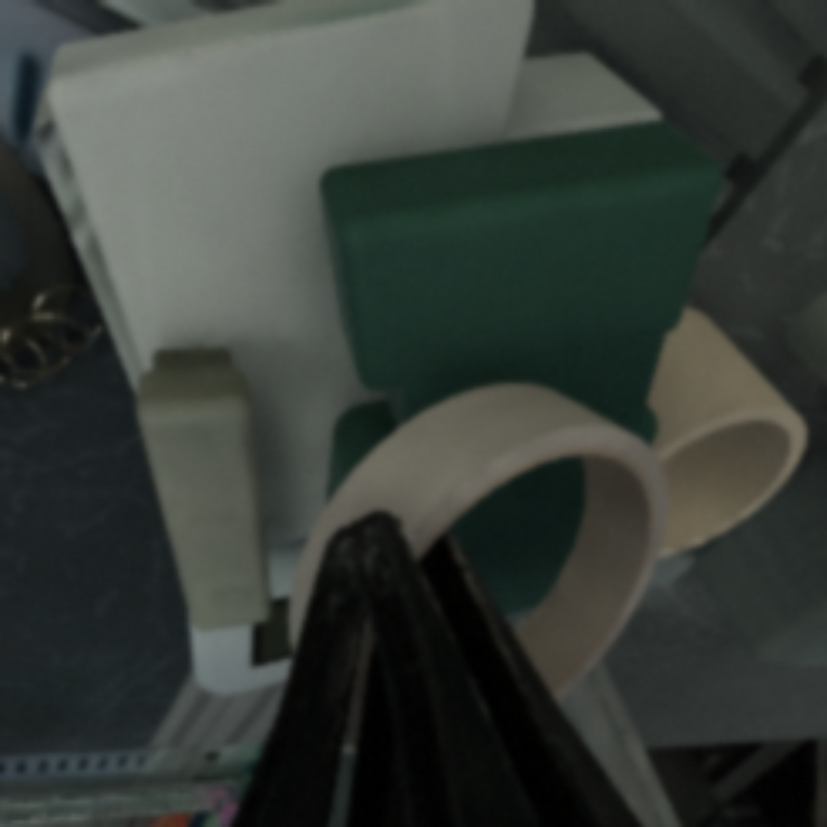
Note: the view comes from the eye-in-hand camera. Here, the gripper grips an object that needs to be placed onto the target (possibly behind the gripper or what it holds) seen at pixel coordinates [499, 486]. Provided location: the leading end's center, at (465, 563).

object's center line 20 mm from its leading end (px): (518, 612)
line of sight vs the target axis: 51°
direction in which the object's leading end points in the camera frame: [-0.57, -0.51, 0.64]
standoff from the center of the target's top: 29.7 mm
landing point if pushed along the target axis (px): (433, 476)
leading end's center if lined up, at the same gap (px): (536, 569)
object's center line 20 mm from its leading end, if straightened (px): (491, 634)

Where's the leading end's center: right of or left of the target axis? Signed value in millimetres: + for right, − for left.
-15.8

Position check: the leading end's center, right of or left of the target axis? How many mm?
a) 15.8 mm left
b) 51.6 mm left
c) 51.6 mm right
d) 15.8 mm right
a

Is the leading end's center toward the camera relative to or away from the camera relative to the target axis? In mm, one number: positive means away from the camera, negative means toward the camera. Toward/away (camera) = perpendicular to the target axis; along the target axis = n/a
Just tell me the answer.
-14.8

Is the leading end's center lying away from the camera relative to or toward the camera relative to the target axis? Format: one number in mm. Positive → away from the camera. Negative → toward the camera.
-14.8

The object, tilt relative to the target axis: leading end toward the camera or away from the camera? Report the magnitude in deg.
away, 6°

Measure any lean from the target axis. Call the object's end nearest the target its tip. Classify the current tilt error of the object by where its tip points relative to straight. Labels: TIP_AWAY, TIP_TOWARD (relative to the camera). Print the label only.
TIP_AWAY

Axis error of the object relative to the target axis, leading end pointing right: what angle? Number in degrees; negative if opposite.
-22
